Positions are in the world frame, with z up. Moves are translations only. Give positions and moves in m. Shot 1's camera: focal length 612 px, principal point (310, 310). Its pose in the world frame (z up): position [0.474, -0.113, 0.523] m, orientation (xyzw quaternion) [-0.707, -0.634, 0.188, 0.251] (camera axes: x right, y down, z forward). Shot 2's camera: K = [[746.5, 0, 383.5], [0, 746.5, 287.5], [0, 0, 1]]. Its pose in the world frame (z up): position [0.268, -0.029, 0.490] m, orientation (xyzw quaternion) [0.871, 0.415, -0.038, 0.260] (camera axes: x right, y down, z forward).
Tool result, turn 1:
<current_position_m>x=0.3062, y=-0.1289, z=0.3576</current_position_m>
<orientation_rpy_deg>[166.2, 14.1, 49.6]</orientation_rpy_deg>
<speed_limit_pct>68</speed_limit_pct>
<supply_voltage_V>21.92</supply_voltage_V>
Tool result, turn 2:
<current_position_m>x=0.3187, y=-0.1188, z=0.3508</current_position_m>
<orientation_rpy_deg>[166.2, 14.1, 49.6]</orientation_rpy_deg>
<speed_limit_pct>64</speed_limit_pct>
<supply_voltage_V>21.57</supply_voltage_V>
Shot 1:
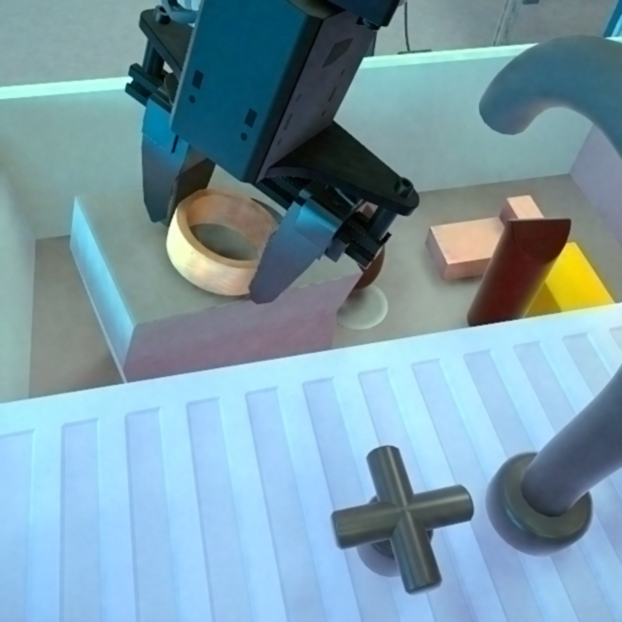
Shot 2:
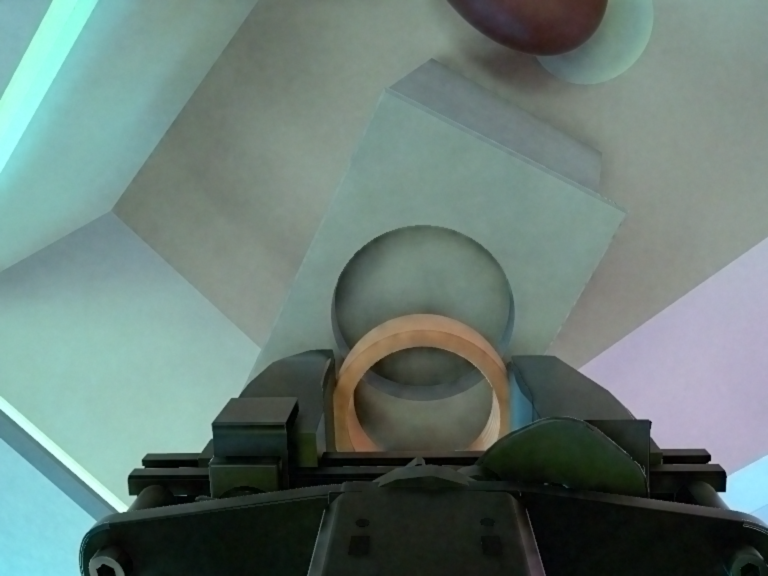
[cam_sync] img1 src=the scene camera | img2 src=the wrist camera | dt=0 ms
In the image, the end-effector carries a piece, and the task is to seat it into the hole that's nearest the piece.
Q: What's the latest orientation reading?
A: [166.2, 14.1, 49.6]
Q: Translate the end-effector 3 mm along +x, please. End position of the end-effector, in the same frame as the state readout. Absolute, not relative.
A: x=0.3217, y=-0.1188, z=0.3508
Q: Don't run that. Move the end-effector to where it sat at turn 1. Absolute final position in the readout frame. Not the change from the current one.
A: x=0.3062, y=-0.1289, z=0.3576
